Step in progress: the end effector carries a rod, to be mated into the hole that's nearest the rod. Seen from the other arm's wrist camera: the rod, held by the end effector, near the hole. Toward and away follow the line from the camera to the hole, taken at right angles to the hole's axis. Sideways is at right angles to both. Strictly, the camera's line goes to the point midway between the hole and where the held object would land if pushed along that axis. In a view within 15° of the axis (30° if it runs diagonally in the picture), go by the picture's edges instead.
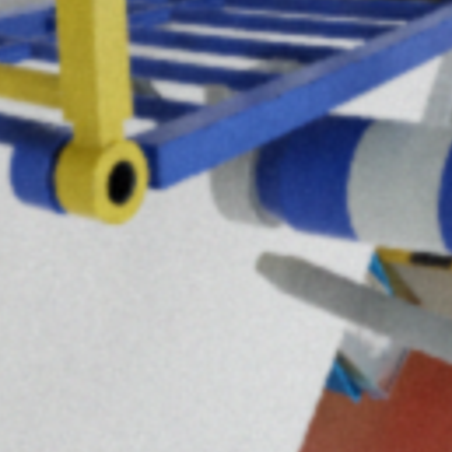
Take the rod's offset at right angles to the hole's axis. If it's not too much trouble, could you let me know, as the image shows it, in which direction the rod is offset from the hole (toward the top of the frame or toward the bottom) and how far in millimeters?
Toward the bottom of the frame, 7.9 mm
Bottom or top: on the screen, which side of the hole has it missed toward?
bottom
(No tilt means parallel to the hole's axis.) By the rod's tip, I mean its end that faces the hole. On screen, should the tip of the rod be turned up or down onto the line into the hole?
down
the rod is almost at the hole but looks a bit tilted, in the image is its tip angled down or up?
its tip is angled up.
